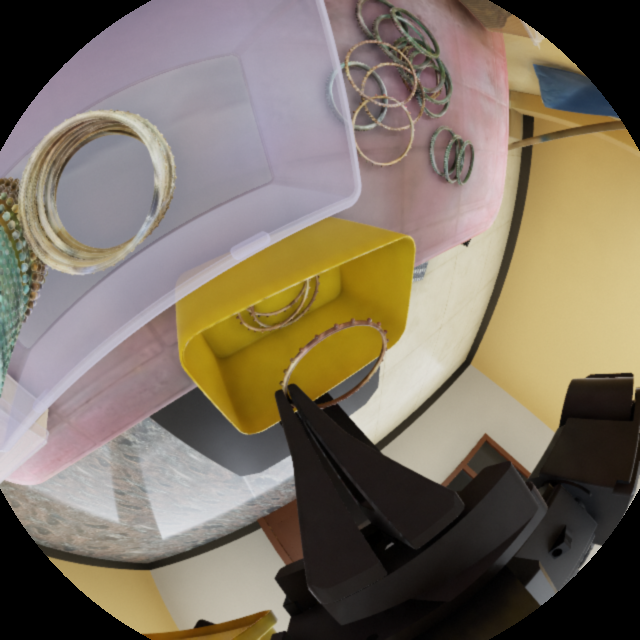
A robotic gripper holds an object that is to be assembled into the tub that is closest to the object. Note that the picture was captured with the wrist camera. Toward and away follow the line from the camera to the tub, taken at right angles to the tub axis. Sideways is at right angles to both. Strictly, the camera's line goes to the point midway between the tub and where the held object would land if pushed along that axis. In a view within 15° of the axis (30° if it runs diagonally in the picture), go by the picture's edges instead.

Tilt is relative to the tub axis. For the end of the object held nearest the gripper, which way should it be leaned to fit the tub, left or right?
right
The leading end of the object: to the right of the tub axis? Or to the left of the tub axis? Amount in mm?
Left, 6 mm
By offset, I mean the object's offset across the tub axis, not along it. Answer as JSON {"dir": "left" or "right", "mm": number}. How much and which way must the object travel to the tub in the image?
{"dir": "right", "mm": 6}
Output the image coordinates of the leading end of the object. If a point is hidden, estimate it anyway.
[337, 368]
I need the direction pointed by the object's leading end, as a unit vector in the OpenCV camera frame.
[-0.46, -0.56, 0.69]
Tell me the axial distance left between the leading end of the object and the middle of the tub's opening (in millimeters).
15 mm
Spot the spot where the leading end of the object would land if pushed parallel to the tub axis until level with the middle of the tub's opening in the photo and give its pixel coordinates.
[319, 349]
